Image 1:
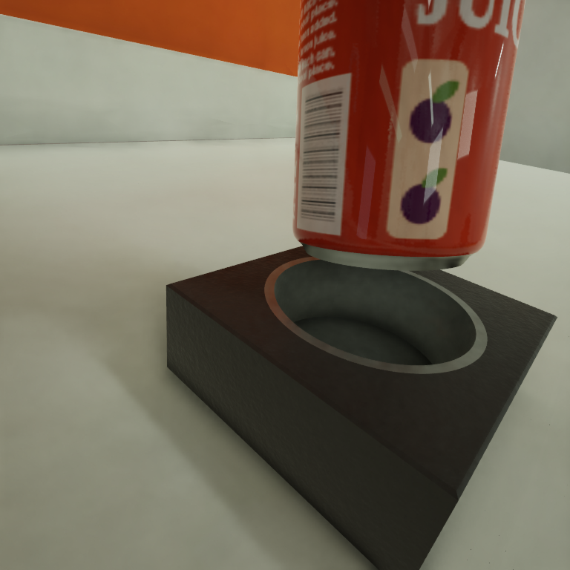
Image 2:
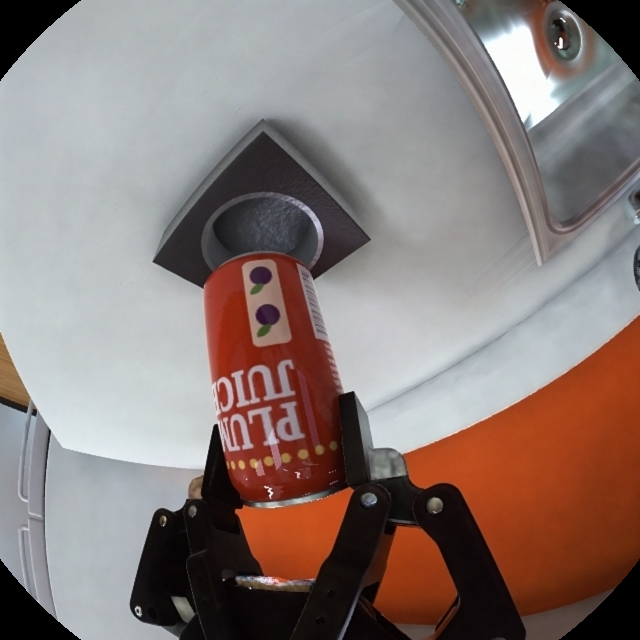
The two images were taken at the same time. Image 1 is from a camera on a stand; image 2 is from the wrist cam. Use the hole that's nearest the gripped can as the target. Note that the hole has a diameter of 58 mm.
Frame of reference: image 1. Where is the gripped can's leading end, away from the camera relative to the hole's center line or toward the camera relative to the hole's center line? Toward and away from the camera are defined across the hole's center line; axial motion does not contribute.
Away
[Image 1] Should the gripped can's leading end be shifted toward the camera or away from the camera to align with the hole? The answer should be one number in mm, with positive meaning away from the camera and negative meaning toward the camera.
-14.5
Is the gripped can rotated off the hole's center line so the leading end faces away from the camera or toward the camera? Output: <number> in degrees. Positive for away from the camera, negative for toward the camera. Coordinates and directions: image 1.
-11
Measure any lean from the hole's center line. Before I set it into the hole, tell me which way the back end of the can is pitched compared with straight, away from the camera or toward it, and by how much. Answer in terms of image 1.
Away from the camera by 11°
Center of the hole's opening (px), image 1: (371, 300)
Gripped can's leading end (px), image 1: (381, 255)
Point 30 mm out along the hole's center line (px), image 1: (399, 200)
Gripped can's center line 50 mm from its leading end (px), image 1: (398, 81)
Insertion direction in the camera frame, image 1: [-0.14, 0.88, 0.46]
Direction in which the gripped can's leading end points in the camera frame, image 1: [-0.03, 0.97, 0.25]
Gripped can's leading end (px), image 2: (256, 279)
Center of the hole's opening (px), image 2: (262, 247)
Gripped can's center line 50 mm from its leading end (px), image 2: (273, 371)
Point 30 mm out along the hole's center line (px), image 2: (265, 288)
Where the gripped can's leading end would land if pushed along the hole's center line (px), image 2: (256, 267)
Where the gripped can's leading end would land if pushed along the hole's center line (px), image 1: (374, 280)
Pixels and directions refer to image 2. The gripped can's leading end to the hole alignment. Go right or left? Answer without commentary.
Right
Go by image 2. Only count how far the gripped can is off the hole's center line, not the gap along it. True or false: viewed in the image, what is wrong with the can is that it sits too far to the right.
False
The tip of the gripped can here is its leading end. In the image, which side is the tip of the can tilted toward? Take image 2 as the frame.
Left
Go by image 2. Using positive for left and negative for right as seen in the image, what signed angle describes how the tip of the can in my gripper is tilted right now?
6°
